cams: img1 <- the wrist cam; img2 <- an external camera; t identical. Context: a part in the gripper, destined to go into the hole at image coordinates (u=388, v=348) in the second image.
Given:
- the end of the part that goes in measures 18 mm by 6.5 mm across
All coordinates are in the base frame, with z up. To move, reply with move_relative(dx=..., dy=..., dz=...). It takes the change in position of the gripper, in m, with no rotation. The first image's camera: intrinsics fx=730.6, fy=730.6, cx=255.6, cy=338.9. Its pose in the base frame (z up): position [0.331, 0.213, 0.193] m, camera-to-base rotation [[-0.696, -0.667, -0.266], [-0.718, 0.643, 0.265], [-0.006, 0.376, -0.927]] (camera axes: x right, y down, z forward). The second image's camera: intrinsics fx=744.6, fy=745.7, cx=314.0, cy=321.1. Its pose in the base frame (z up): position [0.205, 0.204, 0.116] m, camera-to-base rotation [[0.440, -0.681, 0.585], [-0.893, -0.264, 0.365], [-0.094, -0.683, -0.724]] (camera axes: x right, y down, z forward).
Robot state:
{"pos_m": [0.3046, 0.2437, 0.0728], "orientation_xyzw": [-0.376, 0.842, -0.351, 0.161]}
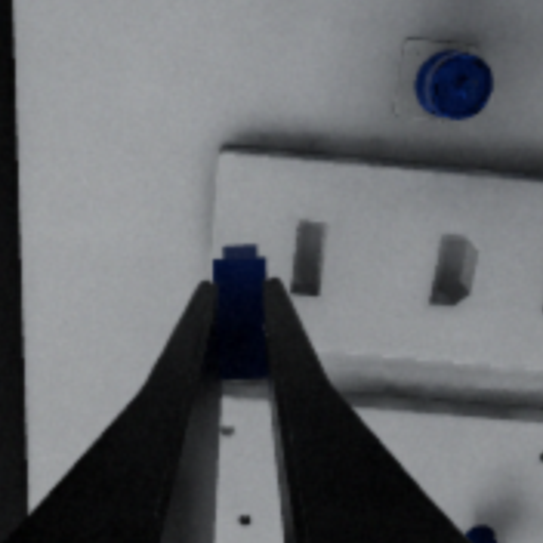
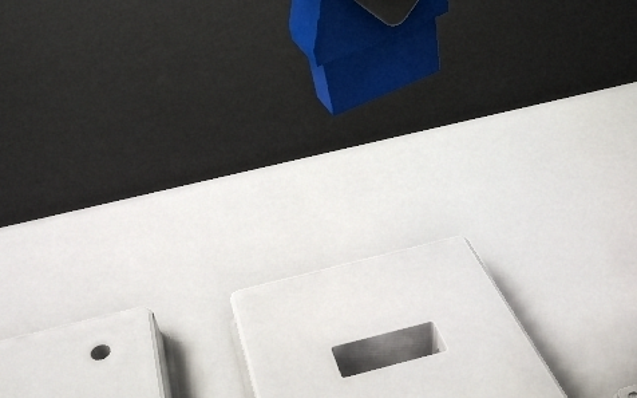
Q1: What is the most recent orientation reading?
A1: [-0.376, 0.842, -0.351, 0.161]
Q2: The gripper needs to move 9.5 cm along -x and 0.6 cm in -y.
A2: move_relative(dx=-0.0950, dy=-0.0060, dz=0.0000)
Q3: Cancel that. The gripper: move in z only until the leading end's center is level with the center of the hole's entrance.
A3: move_relative(dx=0.0000, dy=0.0000, dz=-0.0424)
